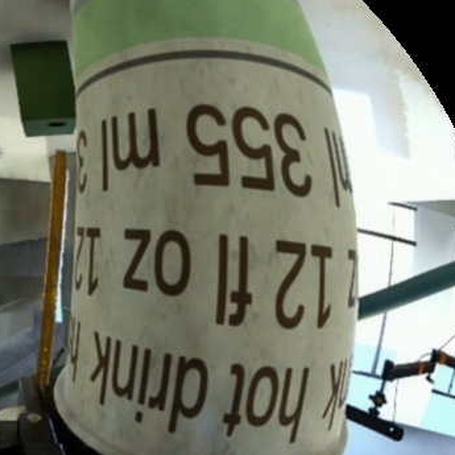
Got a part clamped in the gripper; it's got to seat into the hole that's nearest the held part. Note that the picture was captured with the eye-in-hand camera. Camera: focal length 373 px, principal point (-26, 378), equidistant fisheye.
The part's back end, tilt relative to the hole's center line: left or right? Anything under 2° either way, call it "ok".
Left

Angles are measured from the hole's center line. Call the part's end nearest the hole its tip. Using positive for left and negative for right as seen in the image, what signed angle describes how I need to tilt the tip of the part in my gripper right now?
9°

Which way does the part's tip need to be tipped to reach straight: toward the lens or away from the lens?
Away from the lens, by 2°.

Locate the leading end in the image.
(61, 149)

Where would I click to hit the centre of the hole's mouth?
(56, 124)

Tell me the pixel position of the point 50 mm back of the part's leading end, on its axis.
(52, 281)

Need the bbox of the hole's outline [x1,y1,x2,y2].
[47, 122, 66, 126]

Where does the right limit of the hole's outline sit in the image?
(66, 123)

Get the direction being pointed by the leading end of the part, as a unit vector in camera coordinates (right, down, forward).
[0.02, -0.88, -0.47]

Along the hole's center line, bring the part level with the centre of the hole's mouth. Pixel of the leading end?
(58, 124)

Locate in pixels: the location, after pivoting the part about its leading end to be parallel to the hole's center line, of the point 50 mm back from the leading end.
(72, 282)
